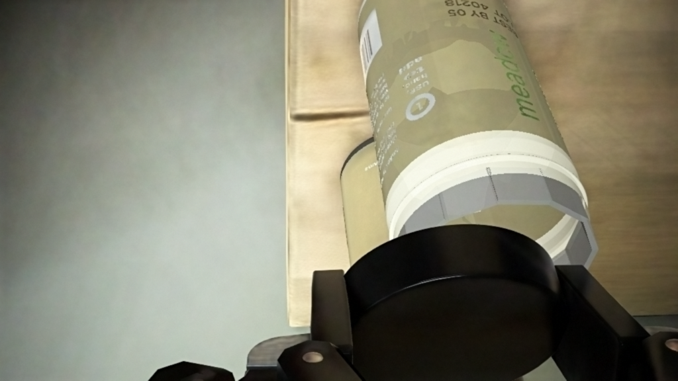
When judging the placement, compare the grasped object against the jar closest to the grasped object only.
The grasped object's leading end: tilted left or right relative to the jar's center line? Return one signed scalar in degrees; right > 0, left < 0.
0
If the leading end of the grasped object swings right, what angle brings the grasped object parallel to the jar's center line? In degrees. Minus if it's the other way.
0
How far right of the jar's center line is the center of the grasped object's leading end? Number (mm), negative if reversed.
-13.5
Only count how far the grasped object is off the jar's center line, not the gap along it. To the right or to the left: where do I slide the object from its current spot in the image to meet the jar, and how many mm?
To the right, 13.5 mm
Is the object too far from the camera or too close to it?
Too far from the camera, by 3.0 mm.
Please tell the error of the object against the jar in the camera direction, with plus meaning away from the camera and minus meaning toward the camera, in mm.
+3.0 mm
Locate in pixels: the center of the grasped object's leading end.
(444, 294)
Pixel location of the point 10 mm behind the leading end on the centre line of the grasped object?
(452, 332)
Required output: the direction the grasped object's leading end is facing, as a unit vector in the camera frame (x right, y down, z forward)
[-0.07, -0.72, 0.69]
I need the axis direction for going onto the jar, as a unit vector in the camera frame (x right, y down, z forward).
[-0.08, -0.72, 0.69]
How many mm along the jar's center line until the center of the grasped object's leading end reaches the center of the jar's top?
2.4 mm
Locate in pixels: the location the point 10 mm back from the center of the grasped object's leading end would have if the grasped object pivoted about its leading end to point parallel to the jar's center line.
(452, 331)
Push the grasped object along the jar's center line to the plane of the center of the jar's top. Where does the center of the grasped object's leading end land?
(442, 286)
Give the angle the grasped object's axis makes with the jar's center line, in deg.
1
